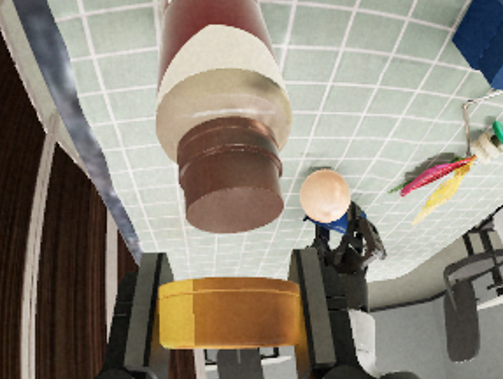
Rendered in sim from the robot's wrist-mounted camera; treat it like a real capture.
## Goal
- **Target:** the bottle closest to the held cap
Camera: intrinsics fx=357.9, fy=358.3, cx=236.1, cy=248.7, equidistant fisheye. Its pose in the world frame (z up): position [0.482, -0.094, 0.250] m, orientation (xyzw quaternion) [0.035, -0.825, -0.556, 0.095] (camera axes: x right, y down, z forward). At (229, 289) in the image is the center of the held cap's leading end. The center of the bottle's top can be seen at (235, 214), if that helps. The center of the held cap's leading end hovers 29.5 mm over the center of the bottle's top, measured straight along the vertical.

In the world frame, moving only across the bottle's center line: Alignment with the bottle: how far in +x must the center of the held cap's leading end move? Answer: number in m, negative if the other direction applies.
-0.007

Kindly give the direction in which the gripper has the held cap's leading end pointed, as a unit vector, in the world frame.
[-0.08, -0.12, -0.99]

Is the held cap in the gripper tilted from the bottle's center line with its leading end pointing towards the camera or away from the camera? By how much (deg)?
towards, 6.0 degrees

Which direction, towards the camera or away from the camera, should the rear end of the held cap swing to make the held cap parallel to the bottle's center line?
towards

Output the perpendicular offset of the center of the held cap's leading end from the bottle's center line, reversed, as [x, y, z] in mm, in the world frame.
[-7.0, 10.6, 0.0]

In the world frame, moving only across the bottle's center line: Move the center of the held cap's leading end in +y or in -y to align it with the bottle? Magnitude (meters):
+y, 0.011 m

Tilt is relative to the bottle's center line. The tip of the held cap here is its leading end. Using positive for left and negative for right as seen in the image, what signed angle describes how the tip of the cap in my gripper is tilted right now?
-5.7°

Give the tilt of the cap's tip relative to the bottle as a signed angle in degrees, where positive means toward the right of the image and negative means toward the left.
+5.7°

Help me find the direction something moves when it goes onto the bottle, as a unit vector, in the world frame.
[0.00, 0.00, -1.00]

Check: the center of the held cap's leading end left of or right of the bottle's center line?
left

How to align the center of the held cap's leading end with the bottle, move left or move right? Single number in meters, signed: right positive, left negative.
+0.005

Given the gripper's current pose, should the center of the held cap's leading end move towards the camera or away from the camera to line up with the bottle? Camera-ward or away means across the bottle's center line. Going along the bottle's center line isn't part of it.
away

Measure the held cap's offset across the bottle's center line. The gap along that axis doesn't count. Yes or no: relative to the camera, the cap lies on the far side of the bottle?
No

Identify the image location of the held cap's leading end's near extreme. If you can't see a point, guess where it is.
(224, 276)

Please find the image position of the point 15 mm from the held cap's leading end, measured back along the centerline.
(230, 342)

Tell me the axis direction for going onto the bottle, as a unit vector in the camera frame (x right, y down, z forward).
[-0.12, -0.92, 0.36]

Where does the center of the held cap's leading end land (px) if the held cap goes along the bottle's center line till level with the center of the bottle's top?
(218, 199)

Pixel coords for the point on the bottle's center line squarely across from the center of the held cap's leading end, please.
(246, 297)
